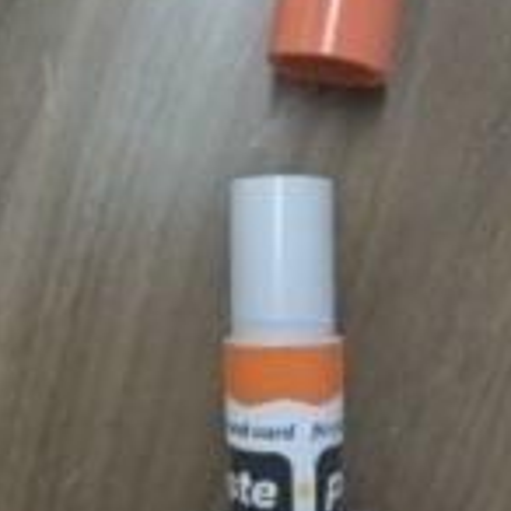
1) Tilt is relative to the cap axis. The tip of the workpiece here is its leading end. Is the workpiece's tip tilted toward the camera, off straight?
No.

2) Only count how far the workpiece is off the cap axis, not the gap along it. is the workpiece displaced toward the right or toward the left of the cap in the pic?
toward the left

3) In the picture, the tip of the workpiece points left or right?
left
